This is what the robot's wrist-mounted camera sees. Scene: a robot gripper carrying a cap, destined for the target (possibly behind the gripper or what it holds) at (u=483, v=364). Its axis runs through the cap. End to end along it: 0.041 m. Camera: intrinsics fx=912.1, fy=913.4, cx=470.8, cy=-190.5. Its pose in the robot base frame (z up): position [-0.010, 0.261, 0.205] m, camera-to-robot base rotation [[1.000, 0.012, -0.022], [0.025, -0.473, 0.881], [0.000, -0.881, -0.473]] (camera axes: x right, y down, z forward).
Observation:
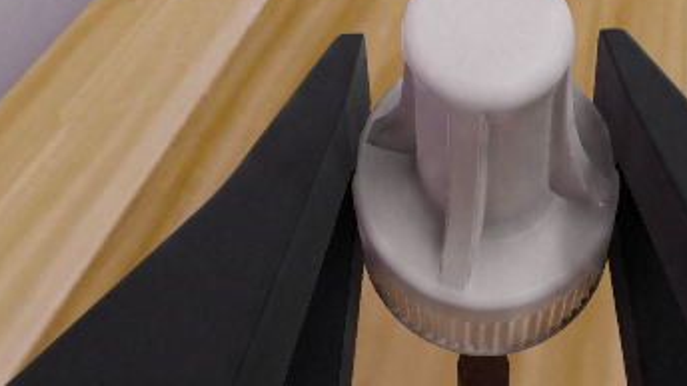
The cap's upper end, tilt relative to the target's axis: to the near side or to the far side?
Near side

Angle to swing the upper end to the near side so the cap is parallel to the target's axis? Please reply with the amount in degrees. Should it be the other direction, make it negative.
-16

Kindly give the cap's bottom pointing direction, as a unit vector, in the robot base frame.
[0.00, 0.27, -0.96]

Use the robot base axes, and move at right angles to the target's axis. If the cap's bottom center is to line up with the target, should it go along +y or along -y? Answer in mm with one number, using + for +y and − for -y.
1.7

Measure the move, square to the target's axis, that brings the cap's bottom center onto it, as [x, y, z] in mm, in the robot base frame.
[0.1, 1.7, 0.0]

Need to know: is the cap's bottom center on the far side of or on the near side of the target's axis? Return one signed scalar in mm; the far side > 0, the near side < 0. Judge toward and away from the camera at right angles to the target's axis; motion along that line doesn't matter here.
-1.7

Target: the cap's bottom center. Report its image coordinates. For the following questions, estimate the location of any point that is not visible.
(484, 215)

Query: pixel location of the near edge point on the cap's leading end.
(483, 356)

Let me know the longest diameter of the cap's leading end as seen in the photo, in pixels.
257

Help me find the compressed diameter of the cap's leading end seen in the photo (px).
250

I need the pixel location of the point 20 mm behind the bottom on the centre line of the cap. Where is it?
(486, 135)

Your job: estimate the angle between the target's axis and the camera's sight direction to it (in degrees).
30

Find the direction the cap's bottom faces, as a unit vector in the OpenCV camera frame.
[0.00, 0.72, 0.69]

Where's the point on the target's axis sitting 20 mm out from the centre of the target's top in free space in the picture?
(484, 270)

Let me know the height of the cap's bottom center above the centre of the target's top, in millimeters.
32.4

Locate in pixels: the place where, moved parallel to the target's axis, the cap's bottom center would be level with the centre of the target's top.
(482, 377)

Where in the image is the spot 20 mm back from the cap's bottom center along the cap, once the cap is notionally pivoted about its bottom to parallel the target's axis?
(486, 90)

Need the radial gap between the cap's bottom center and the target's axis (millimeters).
1.7
